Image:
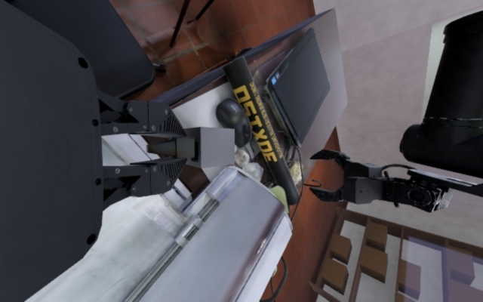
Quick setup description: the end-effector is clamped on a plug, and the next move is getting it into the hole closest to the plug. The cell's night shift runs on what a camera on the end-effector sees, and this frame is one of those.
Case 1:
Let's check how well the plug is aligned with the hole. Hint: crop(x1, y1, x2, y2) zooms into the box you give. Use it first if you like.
crop(130, 70, 230, 170)
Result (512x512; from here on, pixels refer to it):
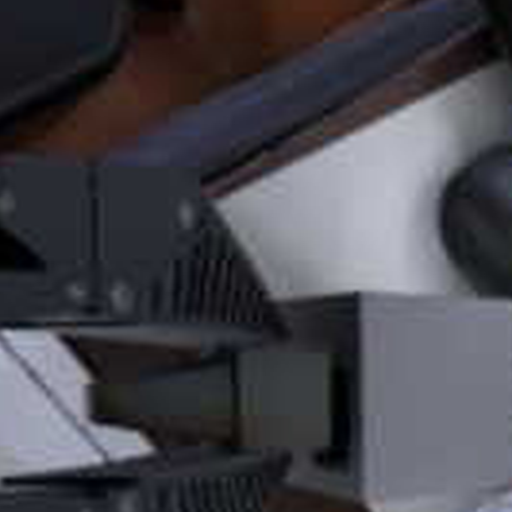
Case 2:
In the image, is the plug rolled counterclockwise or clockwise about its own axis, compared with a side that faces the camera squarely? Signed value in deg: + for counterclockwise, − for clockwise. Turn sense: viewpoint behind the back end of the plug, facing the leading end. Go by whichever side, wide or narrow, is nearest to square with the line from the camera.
-5
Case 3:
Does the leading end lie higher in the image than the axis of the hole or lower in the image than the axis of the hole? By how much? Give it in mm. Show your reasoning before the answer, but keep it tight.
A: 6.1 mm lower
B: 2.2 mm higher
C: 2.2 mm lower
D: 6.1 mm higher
Leading end at (315, 395), hole at (329, 419)
Gap along the axis ≈ 5.3 mm
Pushed straight in, it lands at (335, 394)
Its miss has a component of 24.3 px up in the image
Scale that way ≈ 3.99 px/mm
Offset = 24.3 / 3.99 = 6.1 mm
Answer: D
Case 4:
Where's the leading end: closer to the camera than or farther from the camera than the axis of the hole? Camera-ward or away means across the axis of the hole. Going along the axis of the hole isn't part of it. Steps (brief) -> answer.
Leading end at (315, 395), hole at (329, 419)
Gap along the axis ≈ 5.3 mm
Pushed straight in, it lands at (335, 394)
Its miss has a component of 7.0 px closer to the camera
Scale that way ≈ 1.85 px/mm
Offset = 7.0 / 1.85 = 3.8 mm
Answer: Closer
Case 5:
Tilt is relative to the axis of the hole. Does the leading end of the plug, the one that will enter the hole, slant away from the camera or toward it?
toward
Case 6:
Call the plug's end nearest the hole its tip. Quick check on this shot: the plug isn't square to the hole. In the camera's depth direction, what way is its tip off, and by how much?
Toward the camera, 4°
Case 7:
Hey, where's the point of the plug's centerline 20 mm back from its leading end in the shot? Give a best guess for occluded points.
(231, 398)
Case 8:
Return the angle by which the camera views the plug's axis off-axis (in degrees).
68
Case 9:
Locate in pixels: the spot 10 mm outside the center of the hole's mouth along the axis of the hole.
(291, 421)
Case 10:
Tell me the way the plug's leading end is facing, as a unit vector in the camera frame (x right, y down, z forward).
[0.78, -0.05, 0.63]
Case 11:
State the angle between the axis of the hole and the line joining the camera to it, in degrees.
64
